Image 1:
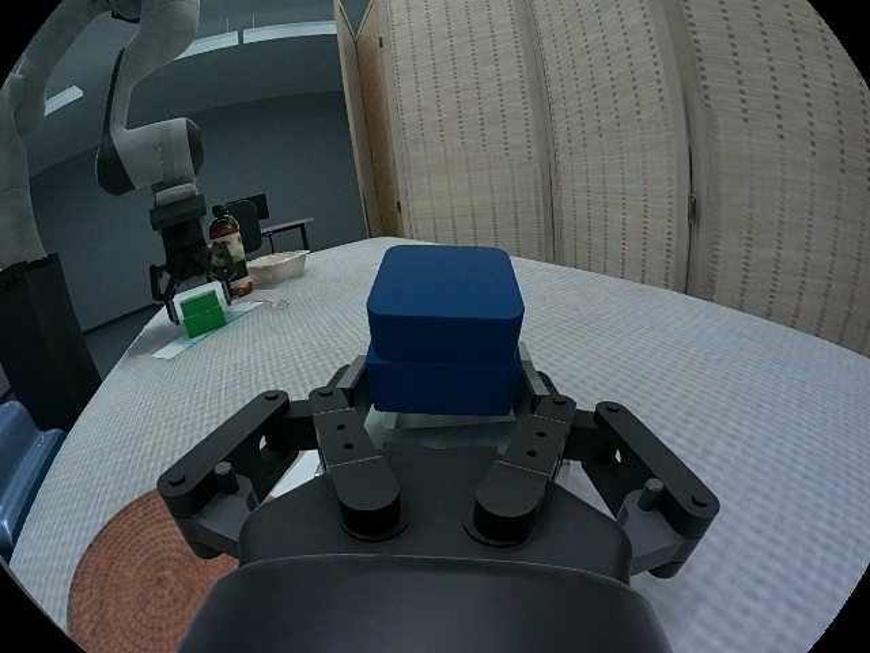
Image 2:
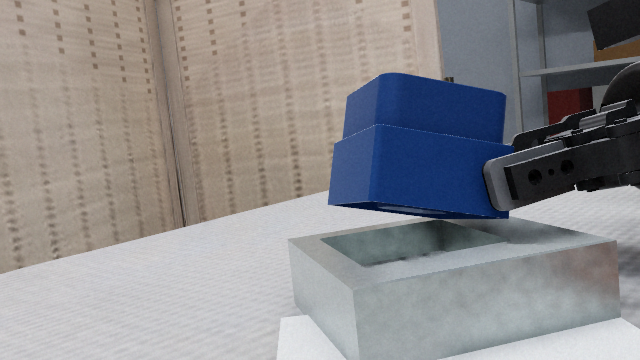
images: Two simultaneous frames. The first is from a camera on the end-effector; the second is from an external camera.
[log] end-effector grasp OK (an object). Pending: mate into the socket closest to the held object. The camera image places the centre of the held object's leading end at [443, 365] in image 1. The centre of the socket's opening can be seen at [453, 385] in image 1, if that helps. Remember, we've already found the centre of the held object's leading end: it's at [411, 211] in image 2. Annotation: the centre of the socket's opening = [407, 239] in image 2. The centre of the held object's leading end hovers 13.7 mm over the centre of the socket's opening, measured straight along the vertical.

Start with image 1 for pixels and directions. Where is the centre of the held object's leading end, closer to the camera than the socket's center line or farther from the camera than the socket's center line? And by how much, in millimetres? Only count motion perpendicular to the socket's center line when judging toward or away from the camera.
Closer, 1 mm

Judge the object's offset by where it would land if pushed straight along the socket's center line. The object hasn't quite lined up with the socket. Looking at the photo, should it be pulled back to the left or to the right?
It should be pulled back to the right.

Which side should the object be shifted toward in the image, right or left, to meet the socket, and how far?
Right, 4 mm

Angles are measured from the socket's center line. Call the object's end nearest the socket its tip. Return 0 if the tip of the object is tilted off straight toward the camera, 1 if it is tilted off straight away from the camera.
1

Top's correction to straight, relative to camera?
16° away from the camera.
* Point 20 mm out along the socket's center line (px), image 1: [449, 353]
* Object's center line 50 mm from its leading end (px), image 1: [446, 283]
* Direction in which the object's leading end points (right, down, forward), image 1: [-0.01, 0.78, 0.62]
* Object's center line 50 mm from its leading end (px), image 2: [421, 105]
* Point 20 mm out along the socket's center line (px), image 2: [403, 197]
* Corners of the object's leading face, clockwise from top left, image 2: [326, 204], [370, 200], [511, 219], [441, 219]
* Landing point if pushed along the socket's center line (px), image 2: [413, 240]
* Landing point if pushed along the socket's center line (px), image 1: [446, 387]
